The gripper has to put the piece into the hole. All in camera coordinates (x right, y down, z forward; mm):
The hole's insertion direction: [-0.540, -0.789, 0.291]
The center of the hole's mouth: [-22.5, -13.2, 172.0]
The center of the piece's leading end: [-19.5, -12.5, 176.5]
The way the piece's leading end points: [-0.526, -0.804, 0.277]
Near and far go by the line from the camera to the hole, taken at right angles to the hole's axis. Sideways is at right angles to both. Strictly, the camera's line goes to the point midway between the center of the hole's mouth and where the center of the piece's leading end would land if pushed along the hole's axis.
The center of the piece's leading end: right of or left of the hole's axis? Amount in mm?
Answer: 2 mm right

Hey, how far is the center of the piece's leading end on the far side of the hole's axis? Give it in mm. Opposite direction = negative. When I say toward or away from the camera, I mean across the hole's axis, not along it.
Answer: +5

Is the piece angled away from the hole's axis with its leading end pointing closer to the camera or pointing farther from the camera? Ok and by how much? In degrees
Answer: 1° closer

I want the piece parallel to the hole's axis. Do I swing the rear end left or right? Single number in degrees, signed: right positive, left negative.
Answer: +1
